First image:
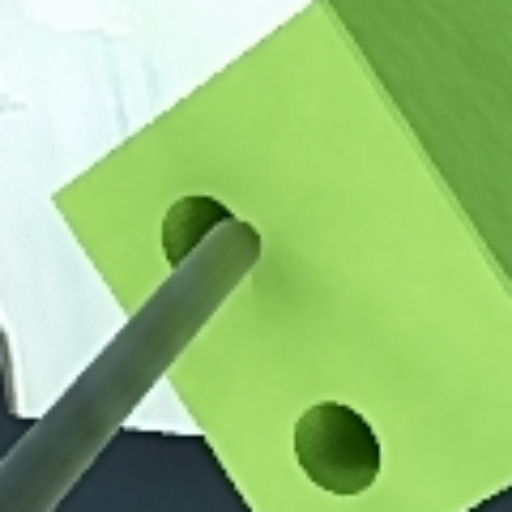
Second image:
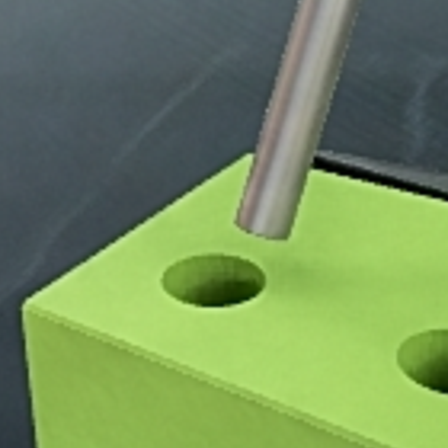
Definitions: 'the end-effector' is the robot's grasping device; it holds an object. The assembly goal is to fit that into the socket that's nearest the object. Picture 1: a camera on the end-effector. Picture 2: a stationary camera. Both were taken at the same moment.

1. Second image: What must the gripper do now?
Swing the object's tail end 18 deg left and 16 deg to the near side, pivoting on its leading end. Shift the object 4.3 mm left and 3.1 mm to the near side. Then guide it straight in.
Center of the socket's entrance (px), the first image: [203, 243]
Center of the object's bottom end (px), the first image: [233, 246]
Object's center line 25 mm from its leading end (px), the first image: [184, 305]
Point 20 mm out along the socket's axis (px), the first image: [81, 316]
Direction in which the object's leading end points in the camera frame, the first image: [0.32, -0.33, 0.89]
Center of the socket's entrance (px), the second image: [213, 279]
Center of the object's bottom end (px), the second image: [261, 231]
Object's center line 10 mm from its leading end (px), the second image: [293, 124]
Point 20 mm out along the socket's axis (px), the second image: [205, 67]
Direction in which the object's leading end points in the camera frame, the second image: [-0.25, 0.95, 0.16]
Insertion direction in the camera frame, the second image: [0.09, 0.92, 0.39]
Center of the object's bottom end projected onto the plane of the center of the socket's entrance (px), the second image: [261, 261]
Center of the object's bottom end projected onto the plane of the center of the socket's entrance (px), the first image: [252, 235]
